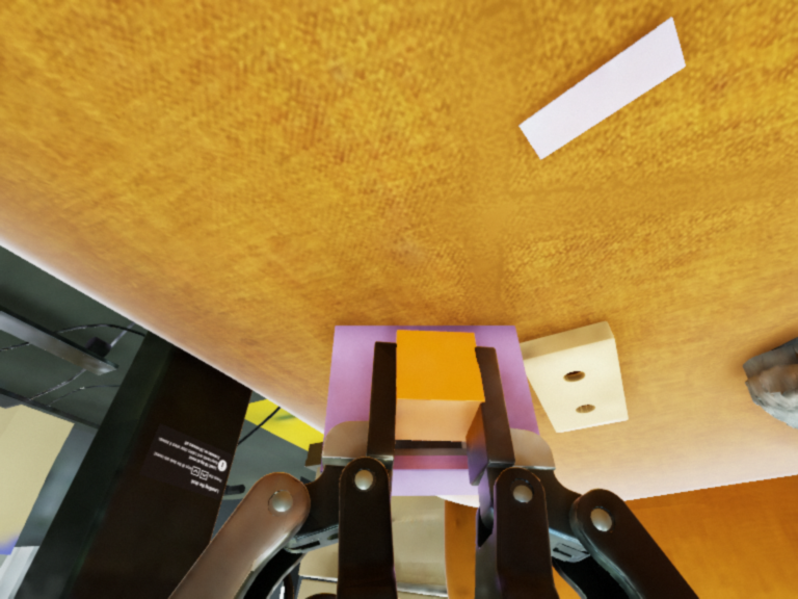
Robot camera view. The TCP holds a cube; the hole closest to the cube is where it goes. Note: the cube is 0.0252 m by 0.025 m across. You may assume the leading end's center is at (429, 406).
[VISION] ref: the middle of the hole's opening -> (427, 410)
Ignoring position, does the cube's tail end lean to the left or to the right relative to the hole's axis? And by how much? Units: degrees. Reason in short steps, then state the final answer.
Leading end at (429, 406)
20 mm back along its center line: (436, 373)
If it were straight, that would be at (433, 378)
The difference has a component of 1.4 px to the right
At about 3.26 px/mm, that's 1.4 / 3.26 = 0.4 mm
Its tail end leans asin(0.4 / 20) = 1° that way, so its leading end points to the left
Answer: Right, 1 deg
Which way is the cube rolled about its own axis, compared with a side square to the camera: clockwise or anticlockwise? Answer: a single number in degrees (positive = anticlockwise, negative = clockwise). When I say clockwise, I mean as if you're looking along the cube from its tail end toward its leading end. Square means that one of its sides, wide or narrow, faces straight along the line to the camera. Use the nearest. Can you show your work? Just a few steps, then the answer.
Across its leading end, its midline runs from (392, 404) to (465, 407)
Square to the camera, that would run from (394, 397) to (465, 414)
So it's rolled about 13° anticlockwise
Answer: 13
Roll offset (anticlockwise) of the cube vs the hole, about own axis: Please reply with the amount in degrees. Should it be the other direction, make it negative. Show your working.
Across its leading end, its midline runs from (392, 404) to (465, 407)
Matched to the hole, that would run from (392, 405) to (465, 406)
So it's rolled about 1° clockwise
Answer: -1
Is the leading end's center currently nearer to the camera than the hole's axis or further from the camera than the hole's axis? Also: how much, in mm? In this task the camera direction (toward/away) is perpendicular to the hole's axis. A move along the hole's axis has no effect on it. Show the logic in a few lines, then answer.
Leading end at (429, 406), hole at (427, 410)
Gap along the axis ≈ 13.3 mm
Pushed straight in, it lands at (426, 421)
Its miss has a component of 10.5 px nearer to the camera
Scale that way ≈ 2.55 px/mm
Offset = 10.5 / 2.55 = 4.1 mm
Answer: Nearer, 4.1 mm
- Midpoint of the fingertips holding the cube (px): (433, 362)
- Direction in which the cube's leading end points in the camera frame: [-0.06, 0.69, 0.72]
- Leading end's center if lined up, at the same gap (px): (430, 394)
